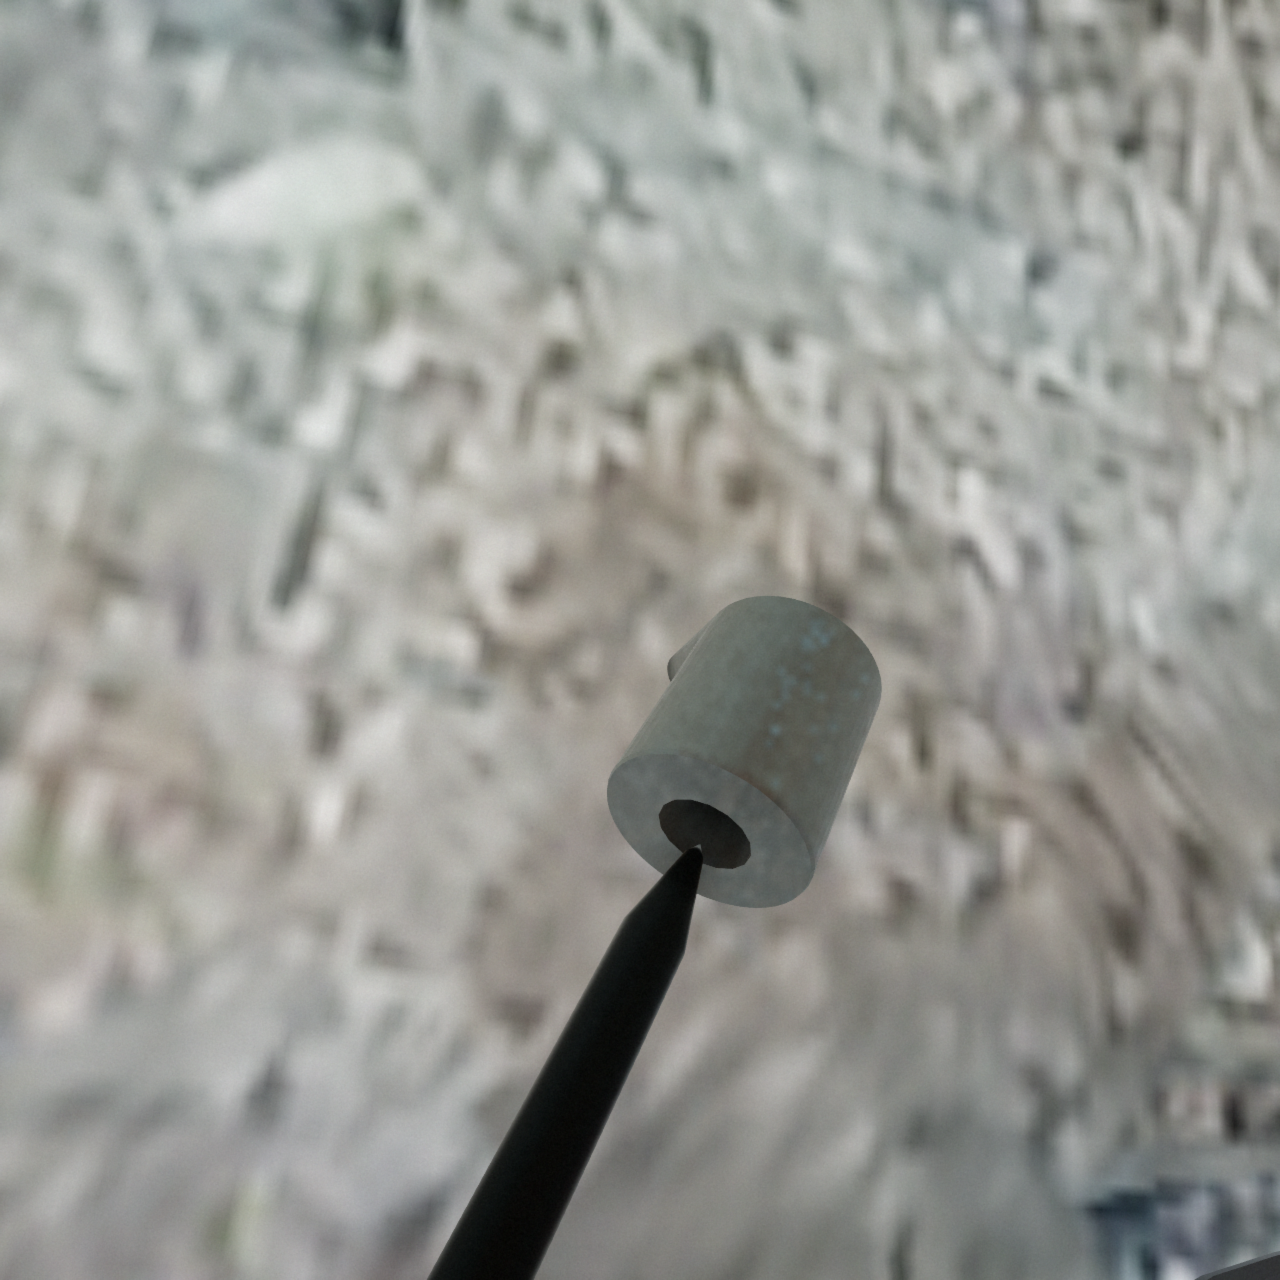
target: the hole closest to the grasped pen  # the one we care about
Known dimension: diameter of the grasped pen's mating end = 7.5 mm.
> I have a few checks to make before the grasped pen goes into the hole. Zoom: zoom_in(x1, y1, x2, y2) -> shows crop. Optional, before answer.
zoom_in(450, 620, 850, 1020)
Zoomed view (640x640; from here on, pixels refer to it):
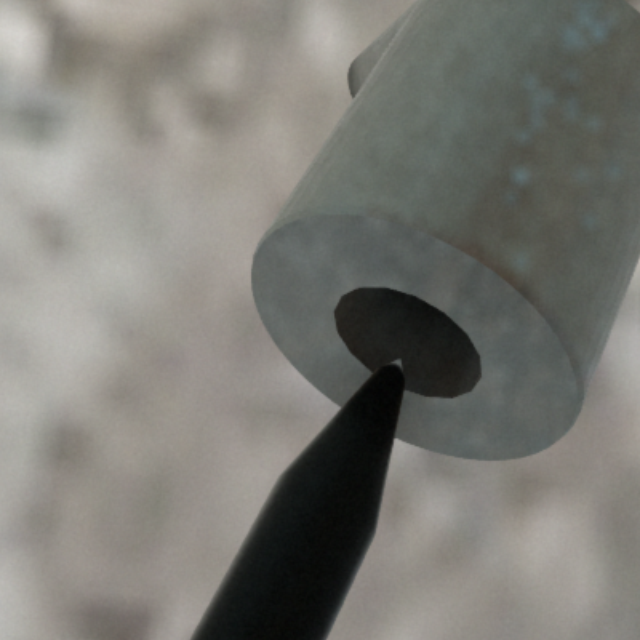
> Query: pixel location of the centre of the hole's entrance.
(406, 343)
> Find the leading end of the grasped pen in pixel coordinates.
(400, 358)
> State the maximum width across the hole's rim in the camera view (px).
162 px
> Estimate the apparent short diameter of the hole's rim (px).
88 px
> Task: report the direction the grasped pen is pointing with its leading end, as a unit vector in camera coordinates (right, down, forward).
[0.42, -0.56, 0.71]
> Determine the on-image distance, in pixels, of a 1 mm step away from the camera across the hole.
7.2
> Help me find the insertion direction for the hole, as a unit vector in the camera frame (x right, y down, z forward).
[0.44, -0.60, 0.67]
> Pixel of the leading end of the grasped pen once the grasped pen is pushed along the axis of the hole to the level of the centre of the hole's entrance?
(412, 334)
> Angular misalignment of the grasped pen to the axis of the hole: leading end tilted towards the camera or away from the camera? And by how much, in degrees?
Away, 4 degrees
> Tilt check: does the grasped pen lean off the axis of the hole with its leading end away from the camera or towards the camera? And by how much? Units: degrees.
Away, 4 degrees
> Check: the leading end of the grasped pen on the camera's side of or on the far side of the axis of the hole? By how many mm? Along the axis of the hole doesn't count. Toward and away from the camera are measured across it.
Camera's side, 1.6 mm
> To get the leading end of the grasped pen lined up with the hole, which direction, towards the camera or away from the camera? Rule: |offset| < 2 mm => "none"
none
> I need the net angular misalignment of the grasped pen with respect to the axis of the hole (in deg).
4 degrees
